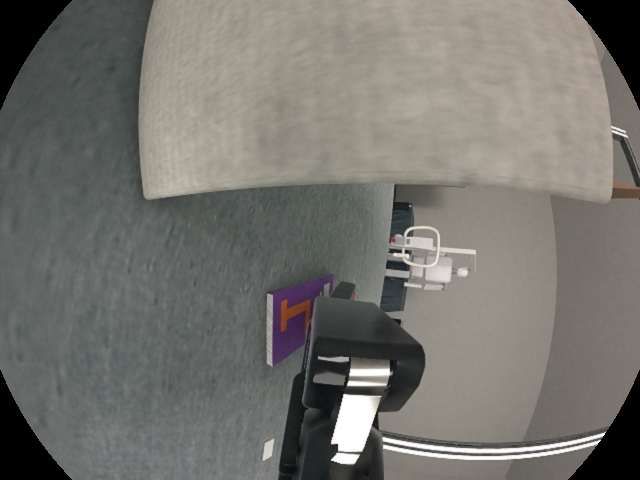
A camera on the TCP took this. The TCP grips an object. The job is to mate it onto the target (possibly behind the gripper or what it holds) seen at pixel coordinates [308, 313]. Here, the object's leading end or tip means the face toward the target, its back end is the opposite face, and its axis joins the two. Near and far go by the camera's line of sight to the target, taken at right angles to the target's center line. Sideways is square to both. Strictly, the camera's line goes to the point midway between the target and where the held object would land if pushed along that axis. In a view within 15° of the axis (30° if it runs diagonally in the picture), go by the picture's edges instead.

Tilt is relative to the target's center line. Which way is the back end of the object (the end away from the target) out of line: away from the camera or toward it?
Away from the camera

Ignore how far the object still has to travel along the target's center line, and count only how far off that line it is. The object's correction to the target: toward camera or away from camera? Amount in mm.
Away from camera, 5.9 mm.

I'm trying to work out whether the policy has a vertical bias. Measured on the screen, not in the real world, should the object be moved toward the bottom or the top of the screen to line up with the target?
Top

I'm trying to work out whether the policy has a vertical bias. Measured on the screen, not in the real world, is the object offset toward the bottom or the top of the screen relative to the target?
Bottom

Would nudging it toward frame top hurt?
No
